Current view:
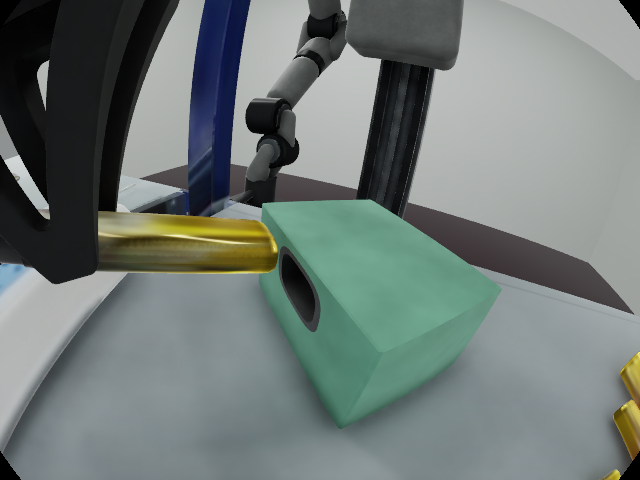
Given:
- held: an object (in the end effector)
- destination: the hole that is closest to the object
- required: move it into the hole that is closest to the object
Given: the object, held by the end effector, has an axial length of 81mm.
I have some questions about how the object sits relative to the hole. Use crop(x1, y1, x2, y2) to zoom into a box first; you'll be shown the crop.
crop(40, 70, 350, 380)
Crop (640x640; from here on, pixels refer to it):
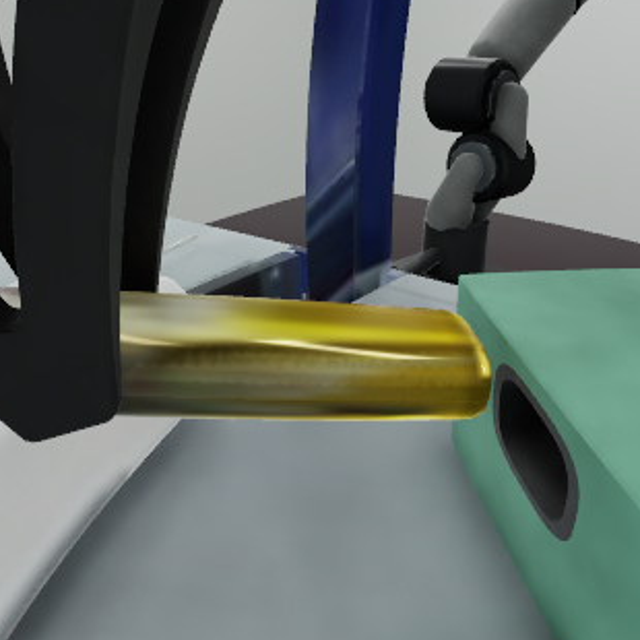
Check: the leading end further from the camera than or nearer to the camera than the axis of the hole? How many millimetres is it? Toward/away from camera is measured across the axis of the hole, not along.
0 mm
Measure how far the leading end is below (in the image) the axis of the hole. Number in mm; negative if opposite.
-14
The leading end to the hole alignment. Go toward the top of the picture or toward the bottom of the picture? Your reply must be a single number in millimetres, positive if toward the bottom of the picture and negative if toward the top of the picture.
14
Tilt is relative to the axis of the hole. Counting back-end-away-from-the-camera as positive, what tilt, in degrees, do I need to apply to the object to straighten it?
6 degrees
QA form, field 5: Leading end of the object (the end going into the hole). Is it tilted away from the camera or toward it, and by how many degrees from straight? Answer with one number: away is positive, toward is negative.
6°
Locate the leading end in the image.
(470, 361)
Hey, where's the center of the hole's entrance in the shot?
(528, 447)
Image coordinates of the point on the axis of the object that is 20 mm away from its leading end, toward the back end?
(333, 357)
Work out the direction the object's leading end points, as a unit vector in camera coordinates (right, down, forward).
[0.84, 0.04, 0.54]
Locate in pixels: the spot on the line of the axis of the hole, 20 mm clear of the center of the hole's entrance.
(396, 469)
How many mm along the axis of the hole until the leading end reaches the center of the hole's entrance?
7 mm
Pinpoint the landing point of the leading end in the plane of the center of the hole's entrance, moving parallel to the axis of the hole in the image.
(514, 356)
